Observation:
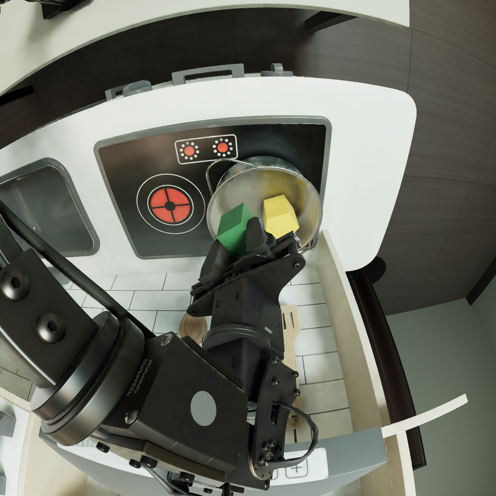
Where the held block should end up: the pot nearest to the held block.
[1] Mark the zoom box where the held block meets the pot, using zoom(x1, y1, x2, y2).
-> zoom(100, 120, 360, 380)
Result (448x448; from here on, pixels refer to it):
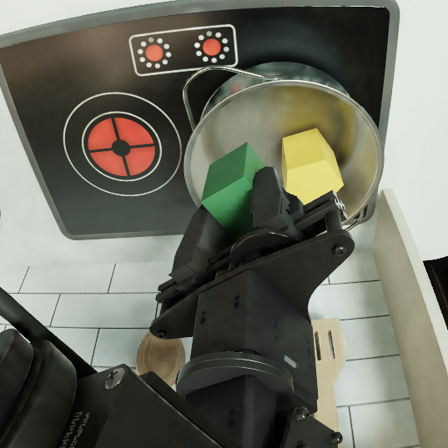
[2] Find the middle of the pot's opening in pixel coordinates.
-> (285, 173)
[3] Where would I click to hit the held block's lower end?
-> (248, 178)
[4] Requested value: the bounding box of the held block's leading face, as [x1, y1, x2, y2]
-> [209, 141, 286, 212]
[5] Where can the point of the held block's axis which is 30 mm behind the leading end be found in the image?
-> (245, 209)
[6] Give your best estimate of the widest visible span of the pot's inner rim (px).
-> 191 px
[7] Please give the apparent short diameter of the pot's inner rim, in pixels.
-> 154 px
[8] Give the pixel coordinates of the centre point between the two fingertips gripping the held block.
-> (245, 199)
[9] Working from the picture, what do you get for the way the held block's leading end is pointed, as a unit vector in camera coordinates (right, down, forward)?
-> [0.03, -0.61, 0.79]
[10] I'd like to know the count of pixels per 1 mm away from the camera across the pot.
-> 1.4
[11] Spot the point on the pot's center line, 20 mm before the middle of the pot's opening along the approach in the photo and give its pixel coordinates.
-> (288, 194)
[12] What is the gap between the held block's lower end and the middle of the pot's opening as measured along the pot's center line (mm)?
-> 11.9 mm
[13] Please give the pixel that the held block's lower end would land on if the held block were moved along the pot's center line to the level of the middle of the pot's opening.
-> (248, 166)
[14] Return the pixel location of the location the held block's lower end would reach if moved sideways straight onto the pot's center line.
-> (287, 186)
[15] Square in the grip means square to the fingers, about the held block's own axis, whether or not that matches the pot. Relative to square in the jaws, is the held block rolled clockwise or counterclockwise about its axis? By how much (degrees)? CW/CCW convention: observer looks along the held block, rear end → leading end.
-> clockwise, 2°
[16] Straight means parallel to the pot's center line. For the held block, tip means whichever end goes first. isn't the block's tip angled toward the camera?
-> no
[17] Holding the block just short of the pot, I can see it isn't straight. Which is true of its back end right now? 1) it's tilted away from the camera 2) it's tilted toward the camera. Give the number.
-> 2
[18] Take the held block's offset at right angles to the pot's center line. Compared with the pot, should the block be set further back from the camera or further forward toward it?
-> Further back
